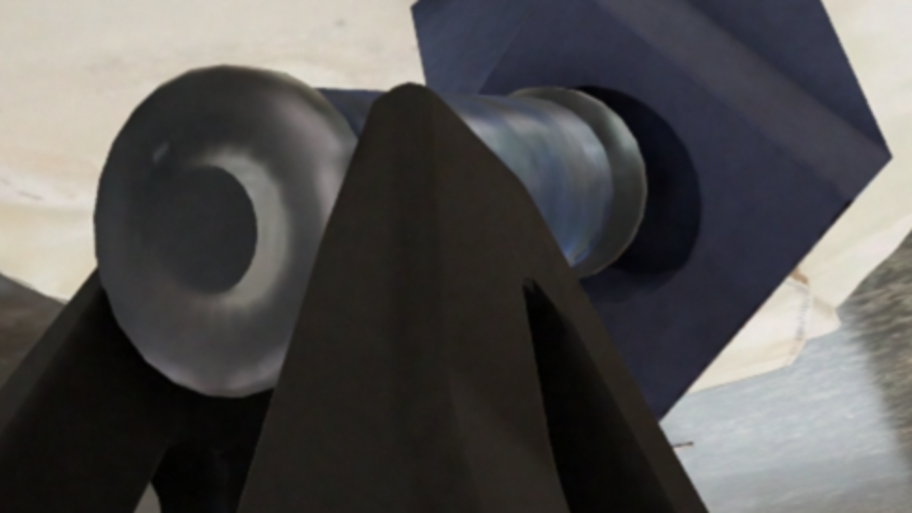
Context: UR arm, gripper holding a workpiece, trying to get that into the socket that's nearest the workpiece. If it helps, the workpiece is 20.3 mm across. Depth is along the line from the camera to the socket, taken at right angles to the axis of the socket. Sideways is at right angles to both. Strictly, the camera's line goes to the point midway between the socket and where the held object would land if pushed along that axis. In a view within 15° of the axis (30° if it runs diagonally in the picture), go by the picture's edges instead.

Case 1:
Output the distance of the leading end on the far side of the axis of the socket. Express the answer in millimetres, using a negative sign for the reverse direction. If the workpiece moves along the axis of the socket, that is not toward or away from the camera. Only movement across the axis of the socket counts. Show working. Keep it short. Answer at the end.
Leading end at [556, 182], socket at [593, 194]
Gap along the axis ≈ 4.8 mm
Pushed straight in, it lands at [574, 174]
Its miss has a component of 6.6 px to the far side
Scale that way ≈ 8.11 px/mm
Offset = 6.6 / 8.11 = 0.8 mm
So: 0.8
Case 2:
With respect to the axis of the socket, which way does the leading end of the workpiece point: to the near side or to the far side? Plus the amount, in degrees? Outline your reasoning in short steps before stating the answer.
Leading end at [556, 182]
50 mm back along its center line: [284, 219]
If it were straight, that would be at [250, 328]
The difference has a component of 68.7 px to the near side
At about 10.86 px/mm, that's 68.7 / 10.86 = 6.3 mm
Its back end leans asin(6.3 / 50) = 7° that way, so its leading end points to the far side
So: Far side, 7°
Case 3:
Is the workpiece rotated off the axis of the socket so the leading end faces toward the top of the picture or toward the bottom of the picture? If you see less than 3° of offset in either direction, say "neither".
Down
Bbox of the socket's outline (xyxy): [495, 85, 701, 302]
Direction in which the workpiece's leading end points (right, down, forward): [0.49, 0.07, 0.87]
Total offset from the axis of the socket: 3.0 mm
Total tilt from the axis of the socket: 10°
